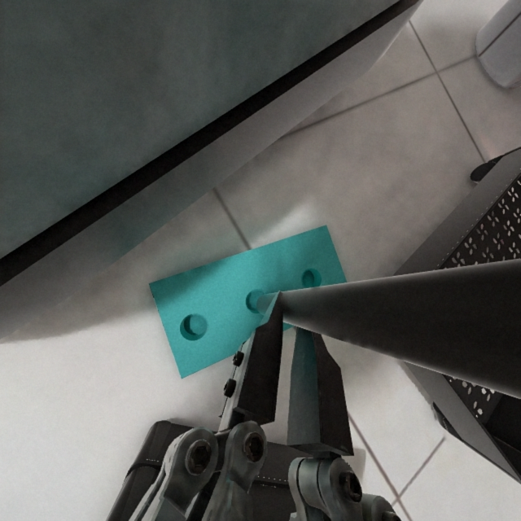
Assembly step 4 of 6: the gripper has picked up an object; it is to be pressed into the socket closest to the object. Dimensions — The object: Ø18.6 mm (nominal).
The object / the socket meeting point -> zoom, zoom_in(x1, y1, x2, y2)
zoom_in(220, 250, 320, 350)
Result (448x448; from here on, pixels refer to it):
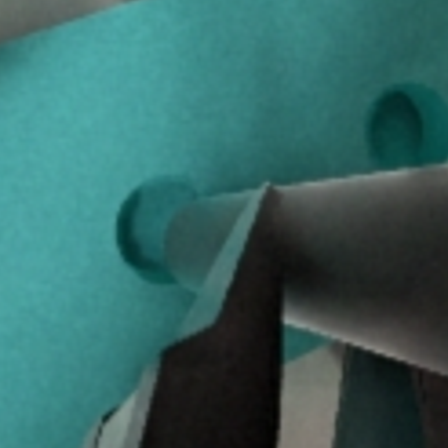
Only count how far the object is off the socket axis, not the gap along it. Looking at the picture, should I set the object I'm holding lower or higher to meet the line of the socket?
higher
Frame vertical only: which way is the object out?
Toward the bottom
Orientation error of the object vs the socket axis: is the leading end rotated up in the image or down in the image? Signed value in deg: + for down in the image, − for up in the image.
7
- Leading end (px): [209, 245]
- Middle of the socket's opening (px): [169, 229]
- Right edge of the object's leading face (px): [255, 243]
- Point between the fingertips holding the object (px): [321, 222]
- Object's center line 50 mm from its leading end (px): [306, 253]
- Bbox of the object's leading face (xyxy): [163, 196, 255, 295]
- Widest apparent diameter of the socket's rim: 112 px
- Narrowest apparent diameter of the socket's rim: 106 px
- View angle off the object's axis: 15 degrees
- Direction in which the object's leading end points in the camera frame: [-0.23, 0.22, 0.95]
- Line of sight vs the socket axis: 14 degrees
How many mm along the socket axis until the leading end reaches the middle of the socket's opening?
Hard to tell from nearly end-on: probably 0 to 16 mm. A look from the side would help.
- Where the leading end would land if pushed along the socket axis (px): [199, 239]
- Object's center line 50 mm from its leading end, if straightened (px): [301, 303]
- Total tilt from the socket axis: 8 degrees
